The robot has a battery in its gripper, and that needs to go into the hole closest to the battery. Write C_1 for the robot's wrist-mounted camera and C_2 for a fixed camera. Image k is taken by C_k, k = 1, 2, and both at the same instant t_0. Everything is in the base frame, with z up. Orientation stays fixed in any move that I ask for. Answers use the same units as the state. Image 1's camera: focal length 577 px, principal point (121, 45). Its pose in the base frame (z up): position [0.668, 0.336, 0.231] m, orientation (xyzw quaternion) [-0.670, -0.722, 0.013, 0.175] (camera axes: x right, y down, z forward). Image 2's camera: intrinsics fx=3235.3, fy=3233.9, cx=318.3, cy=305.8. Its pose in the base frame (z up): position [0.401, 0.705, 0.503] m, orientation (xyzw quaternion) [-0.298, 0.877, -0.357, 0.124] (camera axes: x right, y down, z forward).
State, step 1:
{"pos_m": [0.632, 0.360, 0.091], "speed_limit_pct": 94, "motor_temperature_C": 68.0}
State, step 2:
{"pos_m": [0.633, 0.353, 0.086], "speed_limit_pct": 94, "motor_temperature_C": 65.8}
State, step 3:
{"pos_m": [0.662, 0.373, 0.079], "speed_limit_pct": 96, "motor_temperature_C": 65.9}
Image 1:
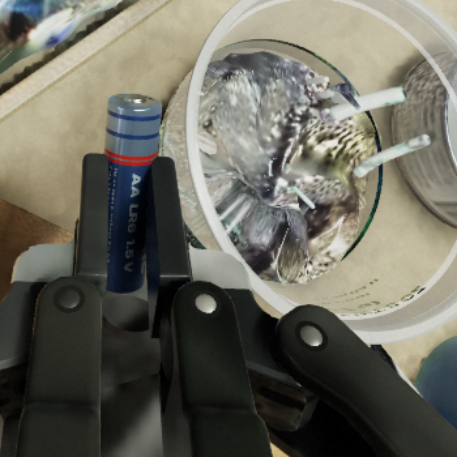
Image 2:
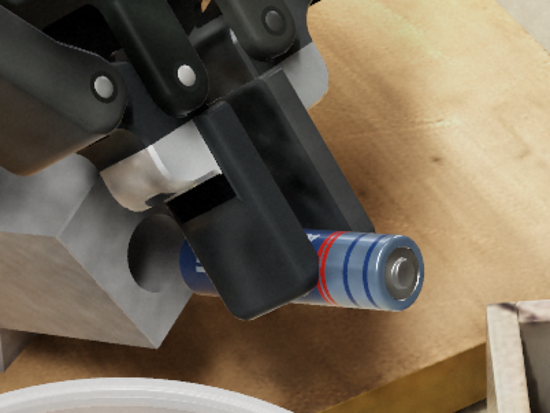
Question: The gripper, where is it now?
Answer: [0.662, 0.373, 0.079]

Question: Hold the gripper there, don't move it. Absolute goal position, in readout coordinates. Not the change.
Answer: [0.662, 0.373, 0.079]

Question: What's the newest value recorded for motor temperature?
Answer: 65.9 C
